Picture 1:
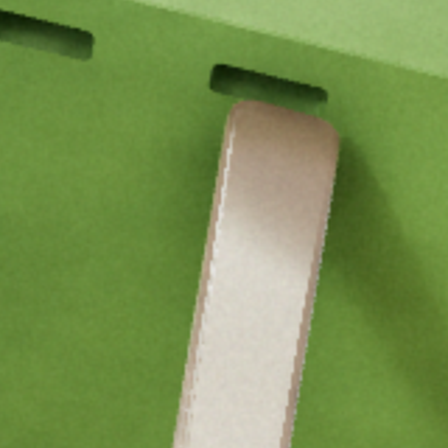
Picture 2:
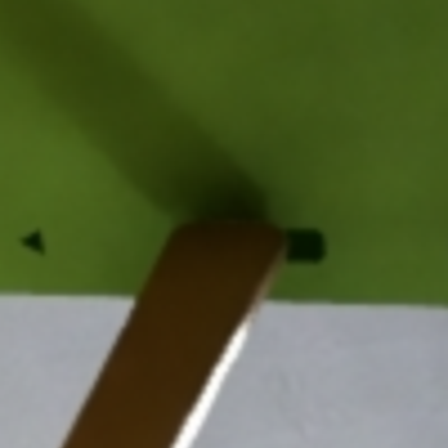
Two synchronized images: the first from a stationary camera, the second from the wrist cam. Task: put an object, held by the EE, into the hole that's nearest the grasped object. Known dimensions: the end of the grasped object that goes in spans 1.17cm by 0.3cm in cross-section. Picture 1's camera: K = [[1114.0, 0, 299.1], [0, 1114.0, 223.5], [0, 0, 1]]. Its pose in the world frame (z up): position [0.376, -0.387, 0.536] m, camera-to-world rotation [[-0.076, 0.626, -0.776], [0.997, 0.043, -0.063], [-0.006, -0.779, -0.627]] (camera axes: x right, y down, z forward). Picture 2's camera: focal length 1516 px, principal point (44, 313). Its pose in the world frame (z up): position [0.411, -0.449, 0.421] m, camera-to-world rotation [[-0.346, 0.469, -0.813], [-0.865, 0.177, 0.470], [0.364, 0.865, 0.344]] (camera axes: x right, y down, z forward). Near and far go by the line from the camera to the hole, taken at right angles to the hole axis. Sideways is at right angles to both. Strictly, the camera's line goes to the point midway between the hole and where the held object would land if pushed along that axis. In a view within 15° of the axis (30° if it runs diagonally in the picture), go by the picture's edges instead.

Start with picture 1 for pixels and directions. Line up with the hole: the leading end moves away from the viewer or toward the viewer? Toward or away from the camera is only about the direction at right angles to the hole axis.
Toward

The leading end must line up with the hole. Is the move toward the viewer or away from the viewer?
Toward

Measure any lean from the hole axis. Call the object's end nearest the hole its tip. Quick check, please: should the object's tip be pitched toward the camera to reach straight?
Yes

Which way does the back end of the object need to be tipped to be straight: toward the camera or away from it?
The back end needs to be tipped away from the camera.

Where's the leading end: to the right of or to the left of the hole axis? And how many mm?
Right, 2 mm
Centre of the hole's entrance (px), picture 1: (268, 90)
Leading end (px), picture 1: (285, 117)
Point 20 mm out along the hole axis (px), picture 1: (246, 209)
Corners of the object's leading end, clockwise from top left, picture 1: (238, 91), (339, 119), (331, 143), (232, 115)
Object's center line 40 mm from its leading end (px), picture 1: (239, 397)
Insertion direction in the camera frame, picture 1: [0.08, -0.63, 0.78]
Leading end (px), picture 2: (234, 232)
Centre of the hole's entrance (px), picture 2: (263, 245)
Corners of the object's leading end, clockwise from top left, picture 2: (180, 216), (288, 220), (289, 247), (183, 243)
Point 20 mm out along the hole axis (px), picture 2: (211, 342)
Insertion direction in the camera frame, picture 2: [0.35, -0.47, 0.81]
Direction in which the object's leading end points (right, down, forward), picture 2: [0.33, -0.49, 0.80]
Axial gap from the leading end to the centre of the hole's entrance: 1 mm
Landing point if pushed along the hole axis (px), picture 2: (237, 226)
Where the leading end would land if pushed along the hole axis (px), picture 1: (286, 111)
